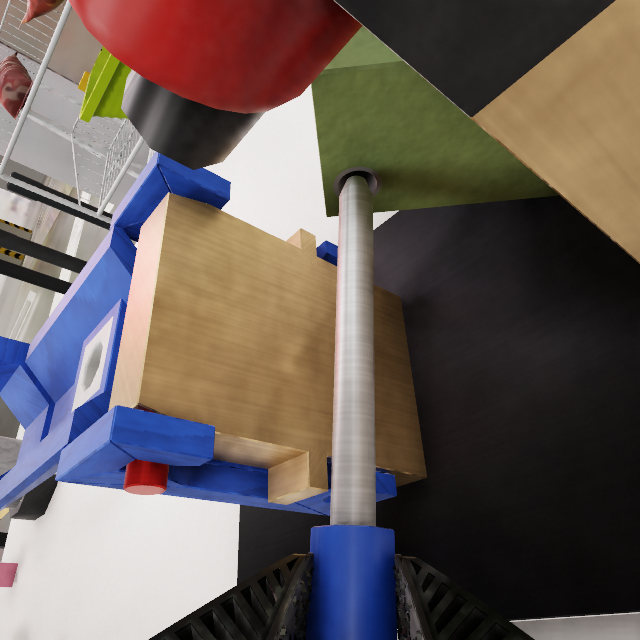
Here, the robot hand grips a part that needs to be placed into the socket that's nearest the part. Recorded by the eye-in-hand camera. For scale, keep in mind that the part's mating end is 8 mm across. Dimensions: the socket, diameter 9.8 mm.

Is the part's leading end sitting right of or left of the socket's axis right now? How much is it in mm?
0 mm
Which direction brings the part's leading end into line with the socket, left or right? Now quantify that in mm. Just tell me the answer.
0 mm
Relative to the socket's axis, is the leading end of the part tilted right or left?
right
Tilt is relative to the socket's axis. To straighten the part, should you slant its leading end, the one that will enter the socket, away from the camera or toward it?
away
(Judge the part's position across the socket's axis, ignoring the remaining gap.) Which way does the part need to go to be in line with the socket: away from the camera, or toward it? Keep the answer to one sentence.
It needs to go away from the camera.
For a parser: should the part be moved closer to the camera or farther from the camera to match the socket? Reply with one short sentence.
It should be moved farther from the camera.
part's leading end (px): [356, 182]
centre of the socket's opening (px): [357, 185]
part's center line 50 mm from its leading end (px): [354, 372]
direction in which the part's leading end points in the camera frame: [0.04, -0.88, 0.47]
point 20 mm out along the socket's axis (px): [364, 247]
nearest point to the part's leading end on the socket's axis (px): [358, 193]
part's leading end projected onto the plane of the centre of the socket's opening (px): [355, 174]
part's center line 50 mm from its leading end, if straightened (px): [376, 366]
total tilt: 6 deg
